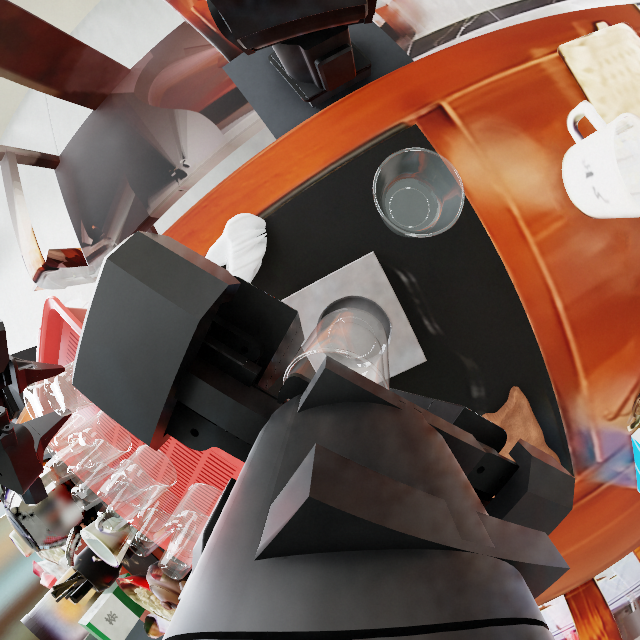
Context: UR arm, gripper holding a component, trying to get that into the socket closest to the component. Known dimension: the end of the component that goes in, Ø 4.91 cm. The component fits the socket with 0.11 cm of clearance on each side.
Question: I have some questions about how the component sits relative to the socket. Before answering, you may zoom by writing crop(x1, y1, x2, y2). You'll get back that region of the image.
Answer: crop(270, 280, 430, 440)
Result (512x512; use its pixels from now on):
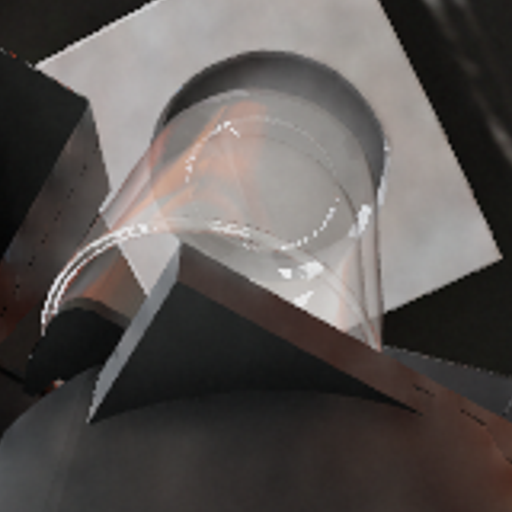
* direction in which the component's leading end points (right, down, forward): [0.23, -0.46, 0.86]
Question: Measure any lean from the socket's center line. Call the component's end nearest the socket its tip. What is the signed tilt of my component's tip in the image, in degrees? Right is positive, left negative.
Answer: 3.6°
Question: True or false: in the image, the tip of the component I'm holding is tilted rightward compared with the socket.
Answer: True
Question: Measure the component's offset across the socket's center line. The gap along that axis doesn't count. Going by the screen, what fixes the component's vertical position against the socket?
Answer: Bring it higher
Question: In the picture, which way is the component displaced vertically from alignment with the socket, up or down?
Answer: Down
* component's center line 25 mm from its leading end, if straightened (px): [250, 219]
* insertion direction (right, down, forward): [0.18, -0.20, 0.96]
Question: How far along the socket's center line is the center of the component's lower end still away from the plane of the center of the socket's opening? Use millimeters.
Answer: Hard to tell from nearly end-on: about 0 to 16 mm. A look from the side would settle it.
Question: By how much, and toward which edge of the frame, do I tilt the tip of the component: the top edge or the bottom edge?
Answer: 15.9° toward the bottom edge
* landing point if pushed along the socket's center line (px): [265, 174]
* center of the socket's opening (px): [268, 168]
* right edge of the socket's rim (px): [389, 173]
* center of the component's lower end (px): [261, 184]
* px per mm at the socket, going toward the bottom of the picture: 4.6
